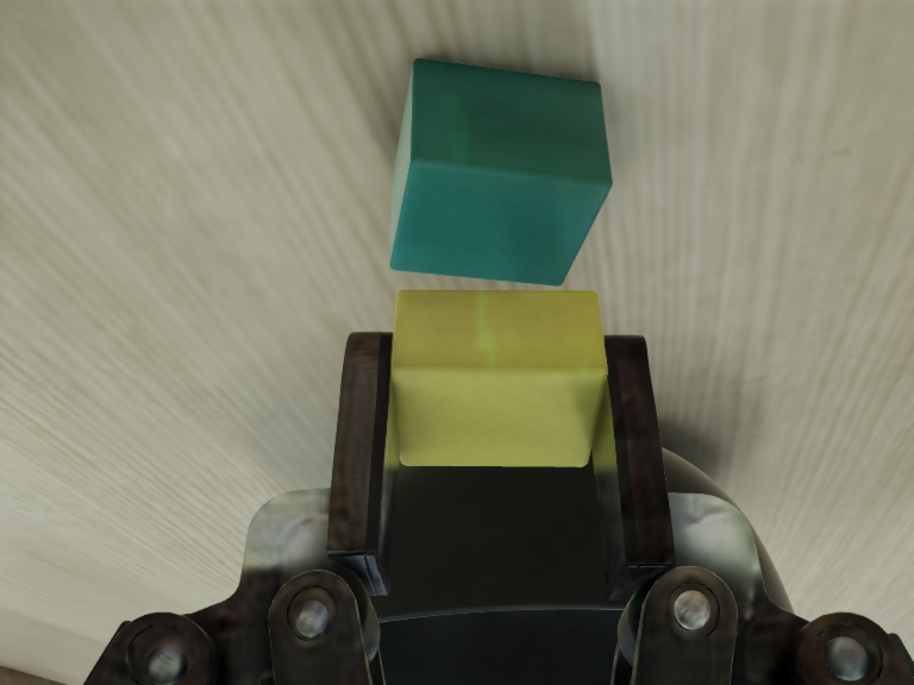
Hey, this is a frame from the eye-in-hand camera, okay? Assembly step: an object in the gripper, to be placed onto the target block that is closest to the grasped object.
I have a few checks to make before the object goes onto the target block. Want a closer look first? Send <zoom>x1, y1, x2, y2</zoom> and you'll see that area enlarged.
<zoom>290, 40, 680, 430</zoom>
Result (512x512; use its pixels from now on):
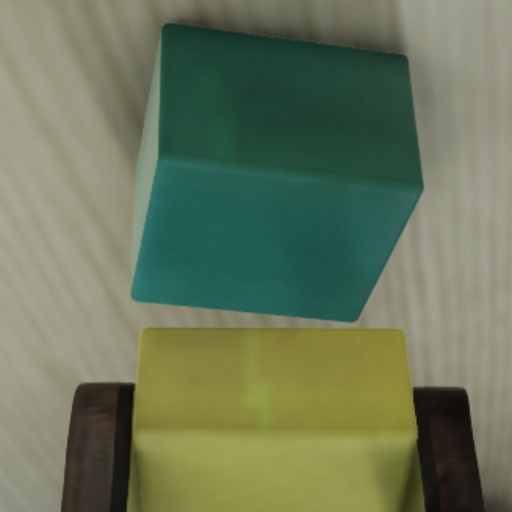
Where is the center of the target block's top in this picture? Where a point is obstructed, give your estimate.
[268, 251]
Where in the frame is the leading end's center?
[269, 394]
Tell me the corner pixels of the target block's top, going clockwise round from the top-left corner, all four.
[157, 158], [428, 189], [358, 326], [128, 304]
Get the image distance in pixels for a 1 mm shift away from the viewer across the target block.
4.4
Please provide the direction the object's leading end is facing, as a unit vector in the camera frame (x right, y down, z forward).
[0.01, -0.79, 0.62]
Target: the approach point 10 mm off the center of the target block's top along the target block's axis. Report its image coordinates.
[270, 312]
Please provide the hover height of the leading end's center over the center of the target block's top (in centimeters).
2.03 cm
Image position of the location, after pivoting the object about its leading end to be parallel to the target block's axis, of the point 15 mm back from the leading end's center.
[272, 499]
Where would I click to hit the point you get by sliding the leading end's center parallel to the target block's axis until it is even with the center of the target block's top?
[265, 268]
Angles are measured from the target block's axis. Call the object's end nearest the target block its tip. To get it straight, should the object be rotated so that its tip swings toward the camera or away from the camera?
Toward the camera
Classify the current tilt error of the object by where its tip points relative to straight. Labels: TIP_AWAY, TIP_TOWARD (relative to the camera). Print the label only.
TIP_AWAY
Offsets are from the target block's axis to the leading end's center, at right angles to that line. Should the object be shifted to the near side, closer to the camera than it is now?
Yes
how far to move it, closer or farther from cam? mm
closer, 4.0 mm
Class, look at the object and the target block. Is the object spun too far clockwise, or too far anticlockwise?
anticlockwise
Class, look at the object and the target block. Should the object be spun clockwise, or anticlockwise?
clockwise
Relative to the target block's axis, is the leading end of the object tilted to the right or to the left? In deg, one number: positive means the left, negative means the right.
0
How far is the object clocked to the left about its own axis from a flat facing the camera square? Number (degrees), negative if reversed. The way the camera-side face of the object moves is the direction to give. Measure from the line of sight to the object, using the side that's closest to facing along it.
-3
